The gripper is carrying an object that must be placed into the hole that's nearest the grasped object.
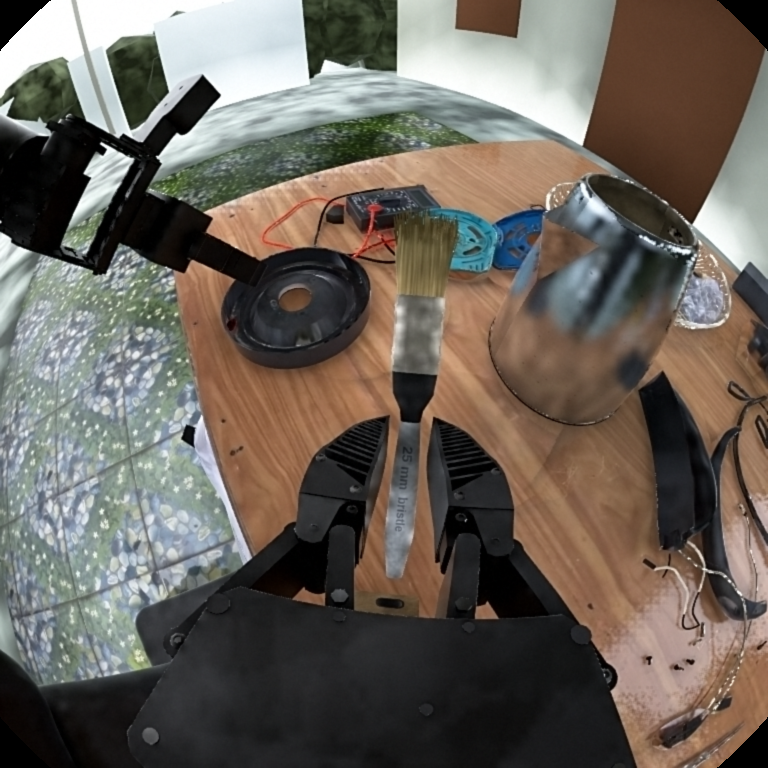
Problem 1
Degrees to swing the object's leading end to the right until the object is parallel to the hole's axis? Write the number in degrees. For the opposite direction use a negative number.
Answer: 0

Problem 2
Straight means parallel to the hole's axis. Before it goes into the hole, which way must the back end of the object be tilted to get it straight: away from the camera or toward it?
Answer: The back end must be tilted 12° away from the camera.

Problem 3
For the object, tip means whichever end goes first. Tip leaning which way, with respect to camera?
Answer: Away from the camera.

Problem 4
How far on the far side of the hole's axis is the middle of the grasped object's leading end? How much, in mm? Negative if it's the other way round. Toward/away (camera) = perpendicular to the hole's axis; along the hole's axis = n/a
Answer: 0

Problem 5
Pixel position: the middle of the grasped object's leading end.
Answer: x=394, y=575

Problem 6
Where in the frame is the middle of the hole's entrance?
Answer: x=390, y=603

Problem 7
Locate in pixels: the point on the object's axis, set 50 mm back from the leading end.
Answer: x=402, y=502

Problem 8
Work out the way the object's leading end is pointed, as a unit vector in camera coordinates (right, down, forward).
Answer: [-0.07, 0.98, 0.19]

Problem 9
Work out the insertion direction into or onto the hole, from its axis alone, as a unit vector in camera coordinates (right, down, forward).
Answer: [-0.09, 1.00, -0.01]

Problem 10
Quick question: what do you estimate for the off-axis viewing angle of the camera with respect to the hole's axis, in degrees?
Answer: 55°

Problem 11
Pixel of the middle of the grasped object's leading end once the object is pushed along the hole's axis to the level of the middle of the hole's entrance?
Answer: x=390, y=602
